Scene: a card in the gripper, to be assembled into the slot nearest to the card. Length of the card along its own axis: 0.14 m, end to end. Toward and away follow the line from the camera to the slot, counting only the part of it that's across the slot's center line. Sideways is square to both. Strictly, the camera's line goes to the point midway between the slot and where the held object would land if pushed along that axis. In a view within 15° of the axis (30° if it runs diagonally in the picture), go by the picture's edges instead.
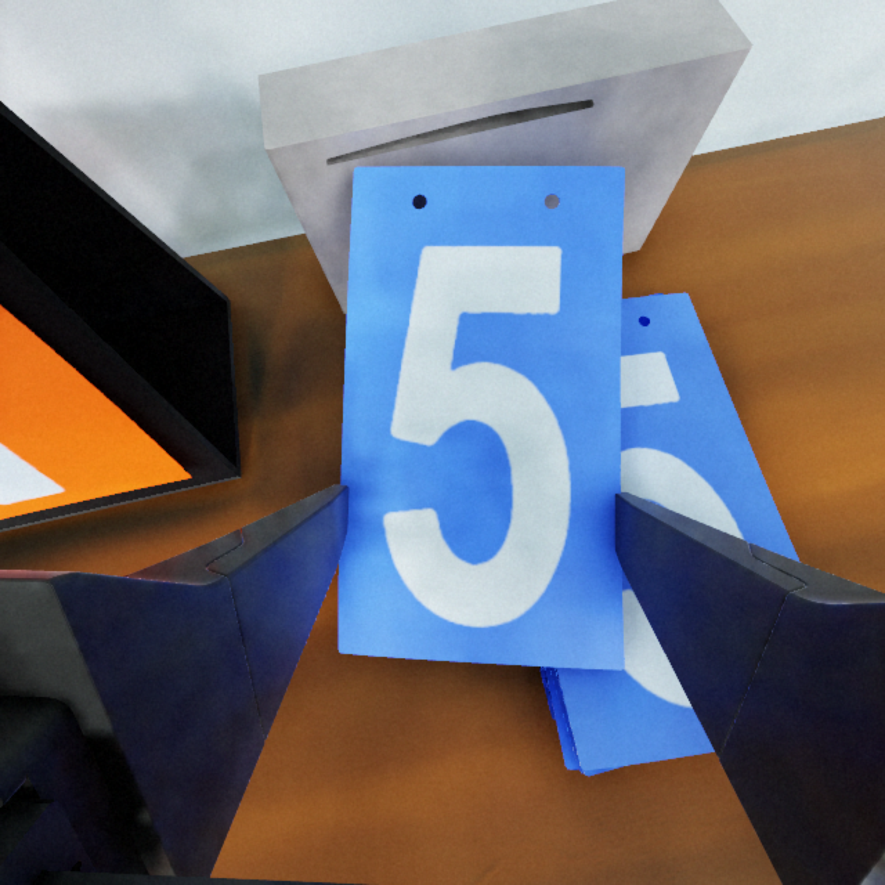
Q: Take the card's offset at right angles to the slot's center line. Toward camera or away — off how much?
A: 3 mm away from the camera.
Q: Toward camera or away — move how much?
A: 3 mm toward the camera.
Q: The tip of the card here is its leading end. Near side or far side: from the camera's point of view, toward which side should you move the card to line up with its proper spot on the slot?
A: Near side
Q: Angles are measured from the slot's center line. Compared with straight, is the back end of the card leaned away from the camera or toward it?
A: Away from the camera
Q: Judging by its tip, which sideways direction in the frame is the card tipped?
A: Right
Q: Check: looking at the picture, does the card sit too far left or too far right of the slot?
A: Too far right
